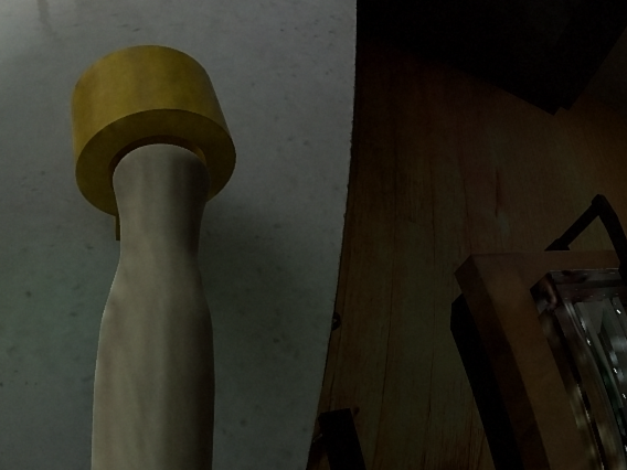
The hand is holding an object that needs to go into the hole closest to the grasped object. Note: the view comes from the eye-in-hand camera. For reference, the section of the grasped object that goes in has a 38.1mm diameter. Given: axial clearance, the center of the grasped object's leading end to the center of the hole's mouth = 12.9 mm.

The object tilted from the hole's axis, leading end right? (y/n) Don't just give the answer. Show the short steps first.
Leading end at [162, 170]
50 mm back along its center line: [158, 280]
If it were straight, that would be at [183, 274]
The difference has a component of 26.4 px left
At about 2.89 px/mm, that's 26.4 / 2.89 = 9.1 mm
Its back end leans asin(9.1 / 50) = 10° that way, so its leading end points right
Final answer: Yes
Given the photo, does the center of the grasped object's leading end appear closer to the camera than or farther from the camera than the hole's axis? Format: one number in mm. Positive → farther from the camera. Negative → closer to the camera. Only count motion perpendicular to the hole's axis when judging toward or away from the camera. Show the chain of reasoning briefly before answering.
Leading end at [162, 170], hole at [157, 171]
Gap along the axis ≈ 12.9 mm
Pushed straight in, it lands at [157, 148]
Its miss has a component of 22.1 px closer to the camera
Scale that way ≈ 1.62 px/mm
Offset = 22.1 / 1.62 = 13.6 mm
Final answer: -13.6
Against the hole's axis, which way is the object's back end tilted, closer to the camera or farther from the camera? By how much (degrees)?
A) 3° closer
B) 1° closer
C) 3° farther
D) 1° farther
C
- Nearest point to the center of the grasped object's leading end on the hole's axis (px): [161, 192]
